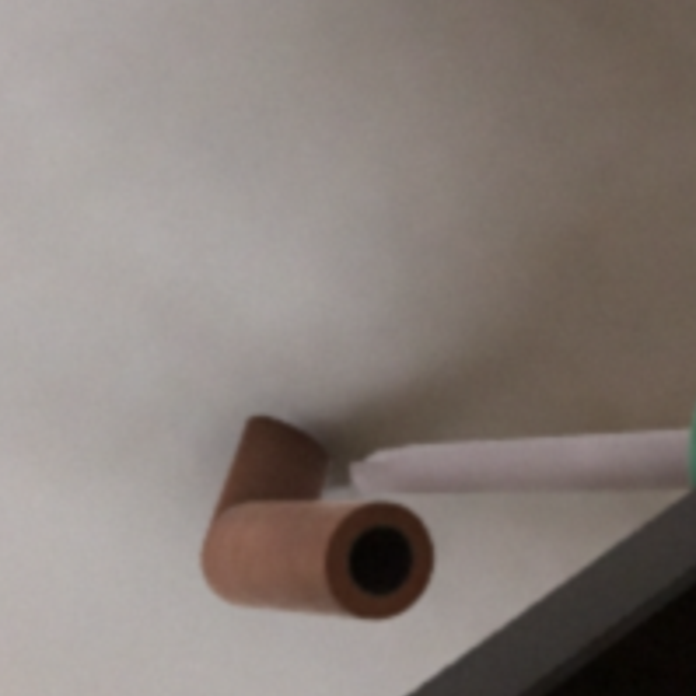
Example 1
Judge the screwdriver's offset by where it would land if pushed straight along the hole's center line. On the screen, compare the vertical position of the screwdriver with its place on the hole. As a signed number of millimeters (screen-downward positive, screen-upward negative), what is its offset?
-10.0 mm
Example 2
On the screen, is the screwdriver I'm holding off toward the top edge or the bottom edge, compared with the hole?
top
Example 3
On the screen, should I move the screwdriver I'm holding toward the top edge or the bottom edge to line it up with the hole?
bottom
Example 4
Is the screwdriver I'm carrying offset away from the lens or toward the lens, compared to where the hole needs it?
It's offset toward the lens.
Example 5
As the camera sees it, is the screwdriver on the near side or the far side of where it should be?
the near side
